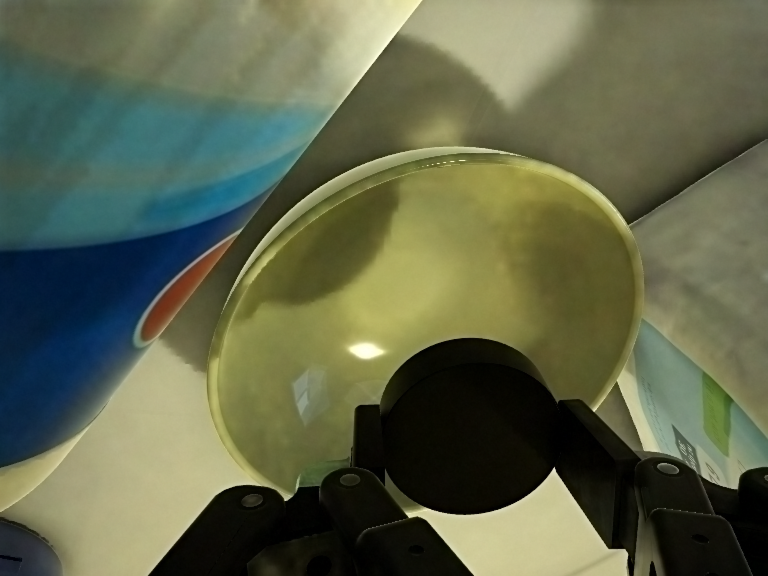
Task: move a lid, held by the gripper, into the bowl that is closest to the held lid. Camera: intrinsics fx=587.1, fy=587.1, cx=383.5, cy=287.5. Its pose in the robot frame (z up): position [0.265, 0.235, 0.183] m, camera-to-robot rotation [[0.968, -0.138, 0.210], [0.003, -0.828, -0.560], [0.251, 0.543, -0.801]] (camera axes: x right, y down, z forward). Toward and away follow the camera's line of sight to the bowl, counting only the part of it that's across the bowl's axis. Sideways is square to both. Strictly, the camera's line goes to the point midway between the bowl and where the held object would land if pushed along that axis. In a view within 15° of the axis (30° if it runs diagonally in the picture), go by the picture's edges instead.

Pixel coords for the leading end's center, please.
(463, 413)
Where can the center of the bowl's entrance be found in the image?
(440, 370)
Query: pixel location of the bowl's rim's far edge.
(496, 481)
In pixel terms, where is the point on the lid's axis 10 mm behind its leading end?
(470, 434)
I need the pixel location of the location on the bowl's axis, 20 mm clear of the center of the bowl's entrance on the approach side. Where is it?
(462, 415)
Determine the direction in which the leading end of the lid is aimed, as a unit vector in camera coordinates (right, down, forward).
[-0.04, -0.39, 0.92]
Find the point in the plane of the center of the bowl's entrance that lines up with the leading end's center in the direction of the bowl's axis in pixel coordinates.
(441, 367)
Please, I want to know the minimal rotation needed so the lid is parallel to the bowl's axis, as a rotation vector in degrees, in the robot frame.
[11, 12, 0]
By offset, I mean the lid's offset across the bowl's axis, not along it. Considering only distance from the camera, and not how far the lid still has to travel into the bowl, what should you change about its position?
Move it farther from the camera
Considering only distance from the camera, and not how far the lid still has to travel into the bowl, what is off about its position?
It is too close to the camera
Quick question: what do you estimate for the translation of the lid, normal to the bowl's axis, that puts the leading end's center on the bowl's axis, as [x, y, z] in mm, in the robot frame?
[-0.3, -1.0, 0.0]
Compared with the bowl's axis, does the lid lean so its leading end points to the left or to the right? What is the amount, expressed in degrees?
6.5° right
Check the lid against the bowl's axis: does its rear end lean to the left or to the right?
Left
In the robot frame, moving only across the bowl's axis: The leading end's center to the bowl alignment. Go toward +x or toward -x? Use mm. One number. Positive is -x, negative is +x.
0
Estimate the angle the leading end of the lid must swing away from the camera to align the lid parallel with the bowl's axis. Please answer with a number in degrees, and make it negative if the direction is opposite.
-15.3
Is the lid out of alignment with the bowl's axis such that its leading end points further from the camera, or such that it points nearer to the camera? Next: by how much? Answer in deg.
15.3° further
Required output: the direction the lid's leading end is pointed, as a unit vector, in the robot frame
[0.21, -0.20, -0.96]
